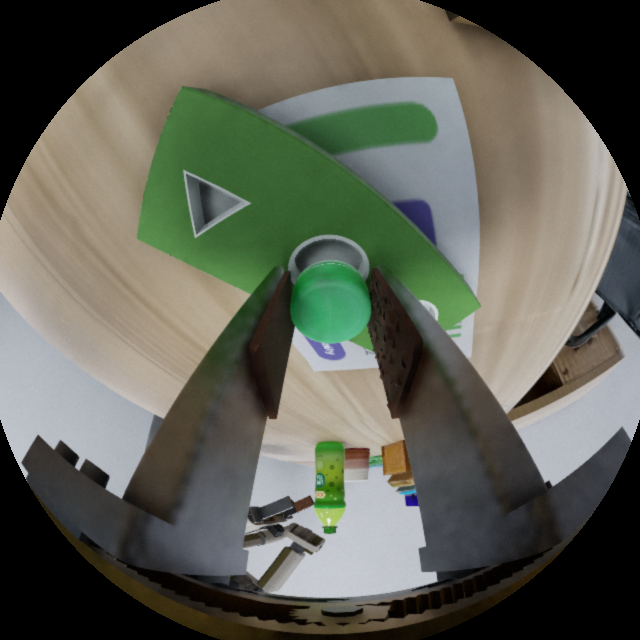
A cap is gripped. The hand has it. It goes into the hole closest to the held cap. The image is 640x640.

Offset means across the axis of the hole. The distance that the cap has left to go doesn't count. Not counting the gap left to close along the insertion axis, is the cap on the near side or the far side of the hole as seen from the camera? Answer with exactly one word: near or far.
far
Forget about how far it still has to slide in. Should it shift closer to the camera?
Yes
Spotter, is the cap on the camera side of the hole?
No
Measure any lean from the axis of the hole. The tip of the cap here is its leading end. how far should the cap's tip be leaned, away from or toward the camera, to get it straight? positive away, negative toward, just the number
-11°
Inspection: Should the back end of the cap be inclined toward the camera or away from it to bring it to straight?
The back end should be inclined 11° away from the camera.
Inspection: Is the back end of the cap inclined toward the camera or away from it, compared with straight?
The back end is inclined 11° toward the camera.
